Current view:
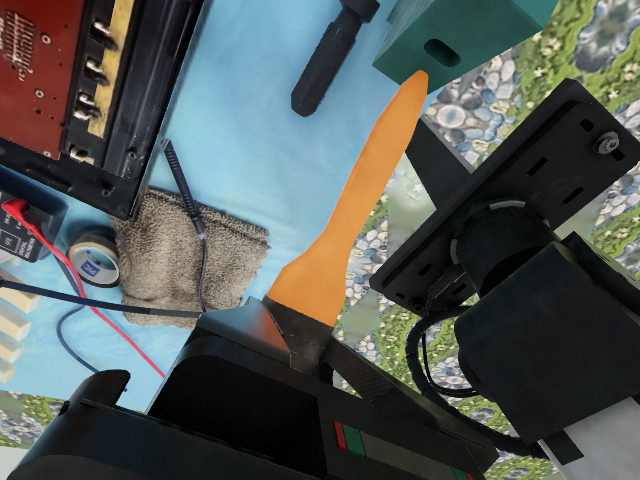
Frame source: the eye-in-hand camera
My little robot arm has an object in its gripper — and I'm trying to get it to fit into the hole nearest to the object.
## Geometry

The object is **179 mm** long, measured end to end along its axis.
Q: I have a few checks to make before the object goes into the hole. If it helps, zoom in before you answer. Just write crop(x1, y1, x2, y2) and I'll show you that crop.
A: crop(320, 0, 510, 190)
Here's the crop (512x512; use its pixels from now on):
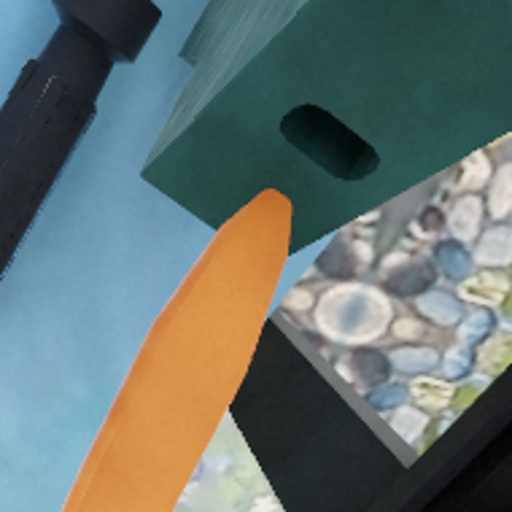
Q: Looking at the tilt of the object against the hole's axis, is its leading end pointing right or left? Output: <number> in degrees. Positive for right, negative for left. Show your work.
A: Leading end at x=274, y=201
50 mm back along its center line: x=135, y=472
If it were straight, that would be at x=134, y=475
The difference has a component of 0.1 px left
At about 6.22 px/mm, that's 0.1 / 6.22 = 0.0 mm
Its back end leans asin(0.0 / 50) = 0° that way
Answer: 0
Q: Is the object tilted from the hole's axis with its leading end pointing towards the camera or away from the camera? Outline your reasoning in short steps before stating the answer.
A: Leading end at x=274, y=201
50 mm back along its center line: x=135, y=472
If it were straight, that would be at x=134, y=475
The difference has a component of 2.2 px towards the camera
At about 1.56 px/mm, that's 2.2 / 1.56 = 1.4 mm
Its back end leans asin(1.4 / 50) = 2° that way, so its leading end points away from the camera
Answer: Away
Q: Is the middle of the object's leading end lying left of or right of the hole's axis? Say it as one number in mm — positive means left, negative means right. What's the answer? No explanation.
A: +3.5
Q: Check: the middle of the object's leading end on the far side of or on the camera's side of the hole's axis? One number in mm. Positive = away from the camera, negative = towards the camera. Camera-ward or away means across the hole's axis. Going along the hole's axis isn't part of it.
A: +7.0
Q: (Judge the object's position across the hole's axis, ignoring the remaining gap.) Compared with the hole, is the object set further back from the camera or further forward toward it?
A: Further back
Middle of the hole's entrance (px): x=329, y=144
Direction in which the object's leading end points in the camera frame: [0.46, -0.89, 0.04]
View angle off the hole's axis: 56°
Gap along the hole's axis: 7.5 mm
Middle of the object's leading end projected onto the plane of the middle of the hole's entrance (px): x=295, y=161
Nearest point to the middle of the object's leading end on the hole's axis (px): x=307, y=186
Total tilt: 2°
